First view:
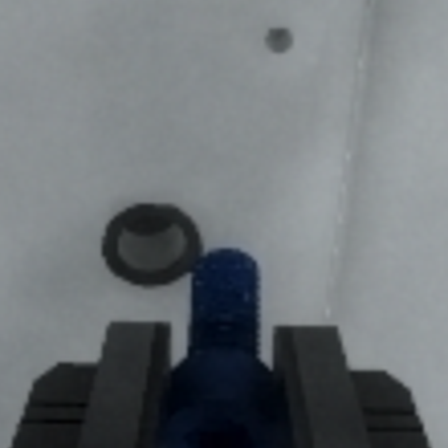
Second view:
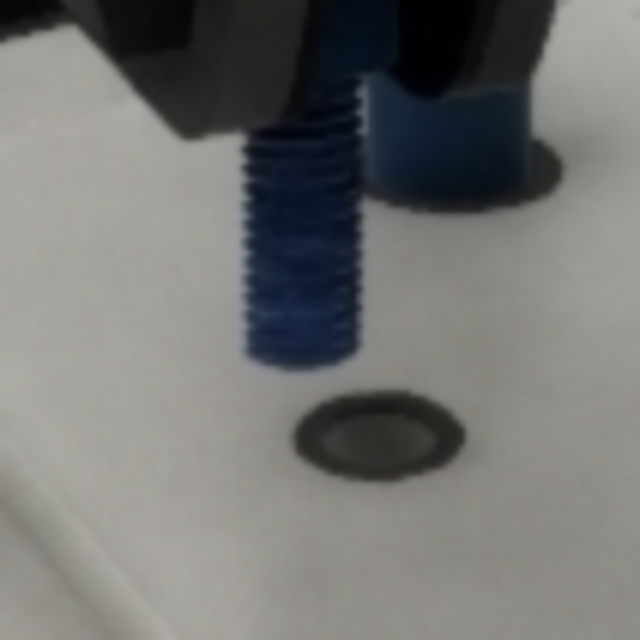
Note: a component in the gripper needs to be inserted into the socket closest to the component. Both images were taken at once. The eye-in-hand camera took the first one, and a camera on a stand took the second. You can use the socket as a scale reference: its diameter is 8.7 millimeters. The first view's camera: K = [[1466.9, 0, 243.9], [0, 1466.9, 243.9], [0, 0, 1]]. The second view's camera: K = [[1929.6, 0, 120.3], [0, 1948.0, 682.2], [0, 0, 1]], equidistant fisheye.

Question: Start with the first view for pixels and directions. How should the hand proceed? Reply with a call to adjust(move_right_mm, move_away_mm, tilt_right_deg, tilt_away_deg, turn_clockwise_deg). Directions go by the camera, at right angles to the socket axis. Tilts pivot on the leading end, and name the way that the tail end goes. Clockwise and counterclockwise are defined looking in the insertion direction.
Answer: adjust(-8.6, 1.7, 8, -6, 0)
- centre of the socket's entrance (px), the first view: (151, 245)
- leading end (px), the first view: (225, 271)
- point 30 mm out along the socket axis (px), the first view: (168, 385)
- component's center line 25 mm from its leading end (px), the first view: (219, 418)
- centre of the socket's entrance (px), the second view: (378, 434)
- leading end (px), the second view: (302, 351)
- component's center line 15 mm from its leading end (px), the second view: (302, 140)
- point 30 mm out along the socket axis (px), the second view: (372, 60)
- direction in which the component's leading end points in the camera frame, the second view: [0.03, 0.87, 0.49]
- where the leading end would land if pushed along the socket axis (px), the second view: (307, 487)
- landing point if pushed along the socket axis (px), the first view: (216, 224)
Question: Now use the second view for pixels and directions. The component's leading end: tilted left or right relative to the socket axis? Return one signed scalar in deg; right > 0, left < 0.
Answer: -2
